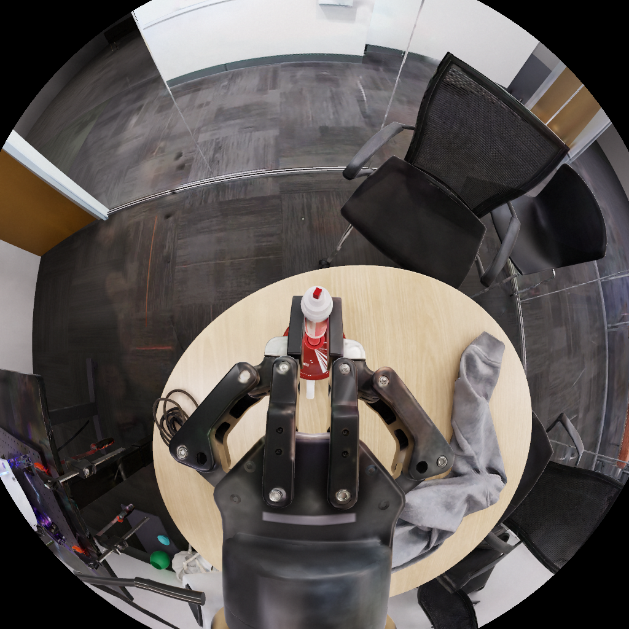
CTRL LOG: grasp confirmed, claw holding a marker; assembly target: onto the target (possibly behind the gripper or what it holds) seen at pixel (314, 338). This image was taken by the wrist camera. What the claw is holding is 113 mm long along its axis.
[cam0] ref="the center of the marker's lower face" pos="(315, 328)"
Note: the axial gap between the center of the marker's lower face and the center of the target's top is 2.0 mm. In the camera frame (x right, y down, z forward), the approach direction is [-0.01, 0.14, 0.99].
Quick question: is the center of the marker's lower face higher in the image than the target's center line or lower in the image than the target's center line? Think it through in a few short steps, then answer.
Bottom at (315, 328), target at (314, 338)
Gap along the axis ≈ 2.0 mm
Pushed straight on, it lands at (315, 328)
Its miss has a component of 10.2 px up in the image
Scale that way ≈ 1.13 px/mm
Offset = 10.2 / 1.13 = 9.0 mm
=> higher

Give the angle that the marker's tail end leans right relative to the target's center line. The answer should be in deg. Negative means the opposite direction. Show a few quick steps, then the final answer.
Bottom at (315, 328)
50 mm back along its center line: (316, 317)
If it were straight, that would be at (316, 322)
The difference has a component of 0.8 px left
At about 1.48 px/mm, that's 0.8 / 1.48 = 0.5 mm
Its tail end leans asin(0.5 / 50) = 1° that way, so its bottom points right
=> -1

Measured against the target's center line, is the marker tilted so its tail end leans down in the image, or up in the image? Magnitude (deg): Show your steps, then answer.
Bottom at (315, 328)
50 mm back along its center line: (316, 317)
If it were straight, that would be at (316, 322)
The difference has a component of 4.5 px up in the image
At about 1.47 px/mm, that's 4.5 / 1.47 = 3.1 mm
Its tail end leans asin(3.1 / 50) = 4° that way, so its bottom points down in the image
=> up, 4°

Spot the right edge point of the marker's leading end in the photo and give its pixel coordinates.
(325, 328)

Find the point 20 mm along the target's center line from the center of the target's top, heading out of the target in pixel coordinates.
(314, 337)

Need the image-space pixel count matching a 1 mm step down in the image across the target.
1.1

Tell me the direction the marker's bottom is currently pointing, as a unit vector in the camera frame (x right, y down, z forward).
[0.00, 0.20, 0.98]
